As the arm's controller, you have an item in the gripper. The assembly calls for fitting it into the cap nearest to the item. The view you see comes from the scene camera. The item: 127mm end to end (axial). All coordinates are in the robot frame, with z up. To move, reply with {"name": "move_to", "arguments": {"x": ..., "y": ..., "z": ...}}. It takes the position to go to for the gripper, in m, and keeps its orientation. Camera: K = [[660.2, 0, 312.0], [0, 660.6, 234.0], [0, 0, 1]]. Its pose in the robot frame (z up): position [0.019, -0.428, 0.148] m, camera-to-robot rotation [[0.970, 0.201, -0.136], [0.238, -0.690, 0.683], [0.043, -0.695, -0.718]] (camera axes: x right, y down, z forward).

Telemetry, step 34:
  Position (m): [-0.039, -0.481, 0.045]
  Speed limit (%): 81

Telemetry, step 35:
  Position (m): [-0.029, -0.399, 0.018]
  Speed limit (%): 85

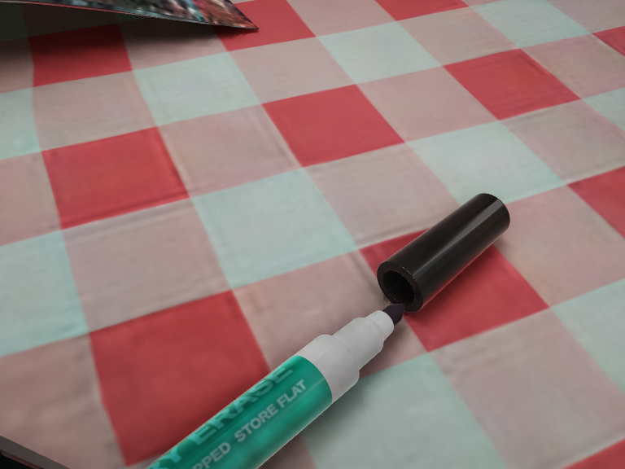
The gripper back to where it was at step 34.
{"name": "move_to", "arguments": {"x": -0.039, "y": -0.481, "z": 0.045}}
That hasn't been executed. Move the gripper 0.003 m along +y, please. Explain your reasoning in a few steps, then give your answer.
Now at [-0.029, -0.399, 0.018]
Move by [0.000, 0.003, 0.000]
x: -0.029 + 0.000 = -0.029
y: -0.399 + 0.003 = -0.396
z: 0.018 + 0.000 = 0.018
=> {"name": "move_to", "arguments": {"x": -0.029, "y": -0.396, "z": 0.018}}
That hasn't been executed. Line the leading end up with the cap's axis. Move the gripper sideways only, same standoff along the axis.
{"name": "move_to", "arguments": {"x": -0.033, "y": -0.397, "z": 0.020}}
